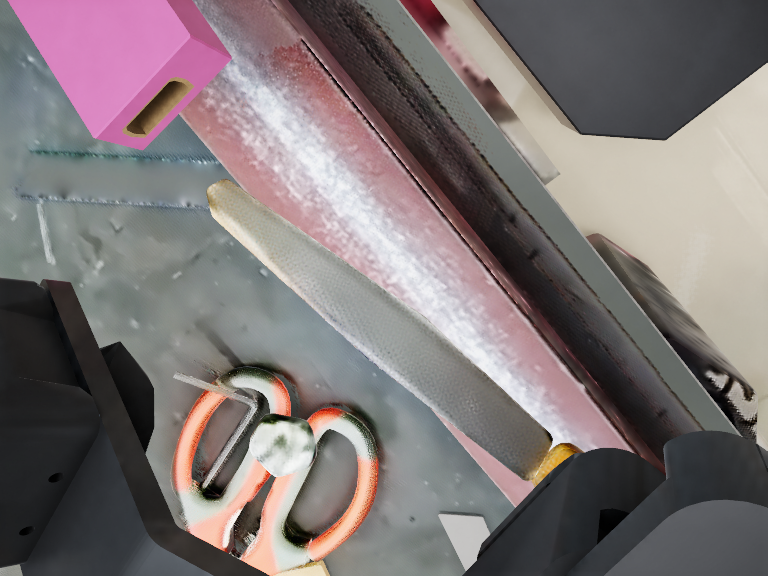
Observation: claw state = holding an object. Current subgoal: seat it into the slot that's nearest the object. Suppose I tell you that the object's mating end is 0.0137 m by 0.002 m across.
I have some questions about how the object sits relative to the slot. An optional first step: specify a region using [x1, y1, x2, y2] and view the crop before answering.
[90, 0, 510, 420]
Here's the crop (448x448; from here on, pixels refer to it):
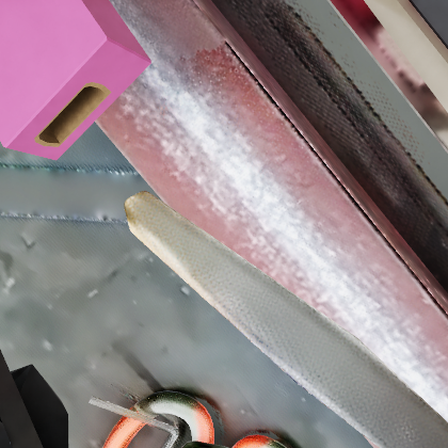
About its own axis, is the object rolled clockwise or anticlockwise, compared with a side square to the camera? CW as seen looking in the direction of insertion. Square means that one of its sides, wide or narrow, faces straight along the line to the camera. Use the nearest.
Anticlockwise
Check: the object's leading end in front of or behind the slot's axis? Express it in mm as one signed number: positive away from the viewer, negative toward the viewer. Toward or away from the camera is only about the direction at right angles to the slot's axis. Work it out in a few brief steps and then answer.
Leading end at (127, 197), slot at (72, 115)
Gap along the axis ≈ 25.1 mm
Pushed straight in, it lands at (75, 119)
Its miss has a component of 4.9 px away from the viewer
Scale that way ≈ 2.43 px/mm
Offset = 4.9 / 2.43 = 2.0 mm
Answer: +2.0
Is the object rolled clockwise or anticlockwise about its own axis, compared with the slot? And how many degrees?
10 degrees clockwise
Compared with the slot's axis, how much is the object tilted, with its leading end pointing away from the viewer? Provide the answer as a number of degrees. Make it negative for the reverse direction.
+1
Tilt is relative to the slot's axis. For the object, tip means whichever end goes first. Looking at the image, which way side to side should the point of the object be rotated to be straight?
Right
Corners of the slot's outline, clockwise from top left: (87, 83), (109, 92), (58, 145), (35, 139)
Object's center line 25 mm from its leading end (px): (204, 261)
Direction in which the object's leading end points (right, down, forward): [-0.77, -0.62, 0.17]
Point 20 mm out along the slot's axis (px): (113, 178)
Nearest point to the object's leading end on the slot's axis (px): (124, 195)
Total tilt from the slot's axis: 16 degrees
